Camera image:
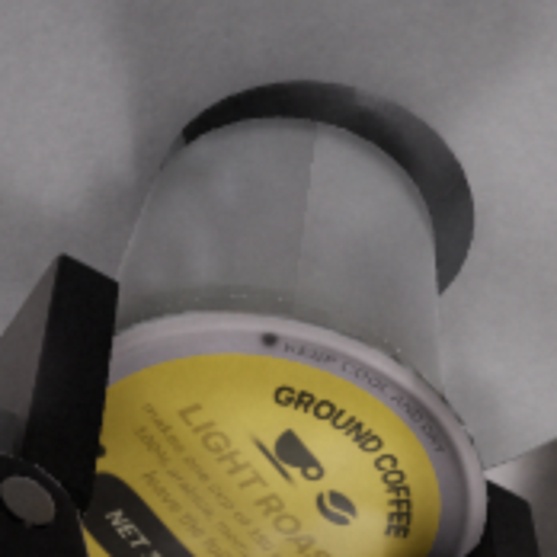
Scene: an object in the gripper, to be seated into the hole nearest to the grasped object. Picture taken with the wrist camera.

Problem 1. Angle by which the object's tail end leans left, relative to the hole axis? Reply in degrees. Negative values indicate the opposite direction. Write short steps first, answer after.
Leading end at (288, 232)
30 mm back along its center line: (262, 400)
If it were straight, that would be at (260, 399)
The difference has a component of 1.9 px right
At about 8.88 px/mm, that's 1.9 / 8.88 = 0.2 mm
Its tail end leans asin(0.2 / 30) = 0° that way
Final answer: 0

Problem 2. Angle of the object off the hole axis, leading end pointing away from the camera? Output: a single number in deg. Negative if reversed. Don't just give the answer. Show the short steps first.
If it were straight, the object would be seen about 39° from end-on
It's seen about 39° from end-on
Its tail end leans 39 - 39 = 0°
Final answer: 0

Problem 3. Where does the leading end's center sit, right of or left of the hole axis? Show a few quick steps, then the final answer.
Leading end at (288, 232), hole at (313, 215)
Gap along the axis ≈ 0.6 mm
Pushed straight in, it lands at (288, 230)
Its miss has a component of 22.0 px left
Scale that way ≈ 7.87 px/mm
Offset = 22.0 / 7.87 = 2.8 mm
Final answer: left

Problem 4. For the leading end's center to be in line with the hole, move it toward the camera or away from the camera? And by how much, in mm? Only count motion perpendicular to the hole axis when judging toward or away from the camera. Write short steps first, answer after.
Leading end at (288, 232), hole at (313, 215)
Gap along the axis ≈ 0.6 mm
Pushed straight in, it lands at (288, 230)
Its miss has a component of 18.7 px away from the camera
Scale that way ≈ 6.23 px/mm
Offset = 18.7 / 6.23 = 3.0 mm
Final answer: toward, 3.0 mm
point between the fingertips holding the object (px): (252, 431)
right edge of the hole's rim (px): (472, 239)
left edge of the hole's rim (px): (154, 190)
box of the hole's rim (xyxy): [154, 80, 474, 338]
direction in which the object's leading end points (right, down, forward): [0.05, -0.50, 0.87]
